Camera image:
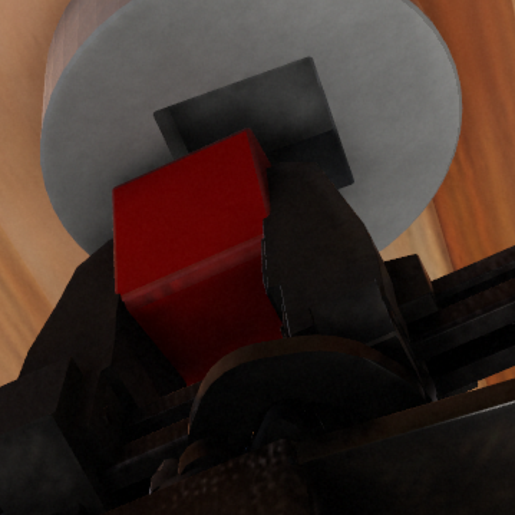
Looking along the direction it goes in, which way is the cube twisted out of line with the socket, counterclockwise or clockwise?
It's twisted 6° counterclockwise out of line.

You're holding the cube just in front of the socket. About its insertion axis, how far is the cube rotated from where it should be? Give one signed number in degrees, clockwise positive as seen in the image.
-6°

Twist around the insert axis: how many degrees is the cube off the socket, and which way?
6°, counterclockwise

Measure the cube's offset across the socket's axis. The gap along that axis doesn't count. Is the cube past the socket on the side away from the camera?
Yes

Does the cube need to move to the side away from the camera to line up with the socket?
No

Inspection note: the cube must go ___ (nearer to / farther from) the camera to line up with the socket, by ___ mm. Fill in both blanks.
Nearer to, 10.2 mm

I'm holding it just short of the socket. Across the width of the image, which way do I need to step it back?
To the right.

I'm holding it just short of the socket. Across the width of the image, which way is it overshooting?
To the left.
